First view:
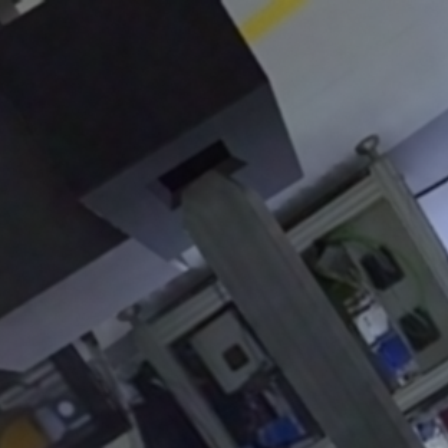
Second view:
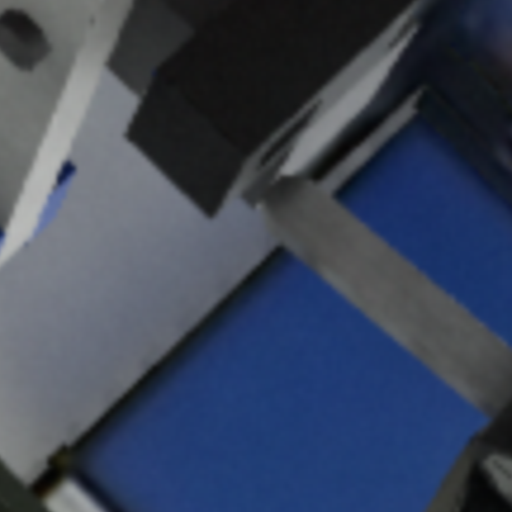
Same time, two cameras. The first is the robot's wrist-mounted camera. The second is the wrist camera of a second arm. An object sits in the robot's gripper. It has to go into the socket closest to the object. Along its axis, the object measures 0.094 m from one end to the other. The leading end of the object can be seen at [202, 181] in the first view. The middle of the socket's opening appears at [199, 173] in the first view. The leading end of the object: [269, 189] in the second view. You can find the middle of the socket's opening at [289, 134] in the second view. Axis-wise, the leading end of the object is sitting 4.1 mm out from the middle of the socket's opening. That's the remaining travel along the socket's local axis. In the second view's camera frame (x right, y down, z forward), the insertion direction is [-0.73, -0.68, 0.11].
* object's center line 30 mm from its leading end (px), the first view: [337, 381]
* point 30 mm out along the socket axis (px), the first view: [321, 361]
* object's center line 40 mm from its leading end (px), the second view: [464, 353]
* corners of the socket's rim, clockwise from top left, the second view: [271, 144], [323, 95], [306, 124], [254, 173]
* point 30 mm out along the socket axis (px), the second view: [424, 266]
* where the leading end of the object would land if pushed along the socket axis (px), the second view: [250, 170]
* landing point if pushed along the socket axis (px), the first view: [183, 152]
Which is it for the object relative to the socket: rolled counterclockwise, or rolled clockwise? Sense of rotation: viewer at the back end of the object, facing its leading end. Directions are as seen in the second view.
counterclockwise
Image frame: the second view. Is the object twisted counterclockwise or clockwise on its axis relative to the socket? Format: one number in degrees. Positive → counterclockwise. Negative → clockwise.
11.9
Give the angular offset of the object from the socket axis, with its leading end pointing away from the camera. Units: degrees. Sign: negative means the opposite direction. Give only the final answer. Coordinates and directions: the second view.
-0.8
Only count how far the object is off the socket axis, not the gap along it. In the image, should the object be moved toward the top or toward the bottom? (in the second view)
Top
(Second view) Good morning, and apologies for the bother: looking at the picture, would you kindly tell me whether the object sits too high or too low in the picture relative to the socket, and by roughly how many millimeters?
Too low, by 8 mm
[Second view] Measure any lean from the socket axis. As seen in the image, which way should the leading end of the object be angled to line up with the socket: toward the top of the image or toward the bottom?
top
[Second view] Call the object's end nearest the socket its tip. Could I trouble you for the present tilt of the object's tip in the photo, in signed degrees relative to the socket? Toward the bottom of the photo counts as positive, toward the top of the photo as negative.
+4.0°
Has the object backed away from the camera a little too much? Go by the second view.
No
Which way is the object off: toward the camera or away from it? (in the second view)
Toward the camera, 4 mm.
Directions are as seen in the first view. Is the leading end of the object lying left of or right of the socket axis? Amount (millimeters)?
0 mm
